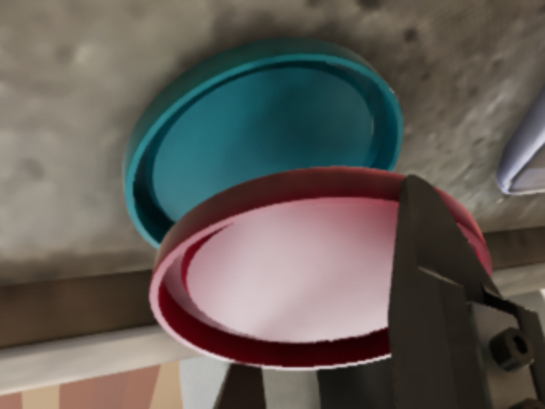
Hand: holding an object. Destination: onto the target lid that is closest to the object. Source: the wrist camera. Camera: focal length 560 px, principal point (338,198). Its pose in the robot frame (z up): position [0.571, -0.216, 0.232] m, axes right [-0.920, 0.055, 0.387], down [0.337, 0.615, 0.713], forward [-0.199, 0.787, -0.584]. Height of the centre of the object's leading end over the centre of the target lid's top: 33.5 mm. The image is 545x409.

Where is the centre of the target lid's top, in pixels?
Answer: (275,176)
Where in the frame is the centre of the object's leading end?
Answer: (321,271)
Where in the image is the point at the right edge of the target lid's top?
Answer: (404,117)
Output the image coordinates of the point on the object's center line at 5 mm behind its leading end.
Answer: (323,288)
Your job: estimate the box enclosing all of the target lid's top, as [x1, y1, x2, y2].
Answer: [124, 51, 404, 266]
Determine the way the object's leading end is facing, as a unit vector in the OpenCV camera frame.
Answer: [-0.09, -0.78, 0.62]
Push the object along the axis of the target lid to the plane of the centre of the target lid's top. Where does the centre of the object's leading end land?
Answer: (278,179)
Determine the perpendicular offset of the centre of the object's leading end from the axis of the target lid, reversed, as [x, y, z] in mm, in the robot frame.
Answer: [0.7, -1.6, 0.0]
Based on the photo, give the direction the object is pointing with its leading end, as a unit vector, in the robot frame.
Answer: [-0.30, 0.01, -0.95]
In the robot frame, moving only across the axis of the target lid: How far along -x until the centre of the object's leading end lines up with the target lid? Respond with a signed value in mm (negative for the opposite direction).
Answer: -0.7
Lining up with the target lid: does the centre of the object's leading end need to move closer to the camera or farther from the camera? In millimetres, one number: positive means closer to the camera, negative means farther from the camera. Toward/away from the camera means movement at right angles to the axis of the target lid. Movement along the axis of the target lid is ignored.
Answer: +1.6
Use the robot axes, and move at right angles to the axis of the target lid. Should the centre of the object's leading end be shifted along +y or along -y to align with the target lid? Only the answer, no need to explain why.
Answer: -y
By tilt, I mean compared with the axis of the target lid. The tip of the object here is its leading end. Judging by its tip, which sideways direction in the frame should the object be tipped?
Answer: Left
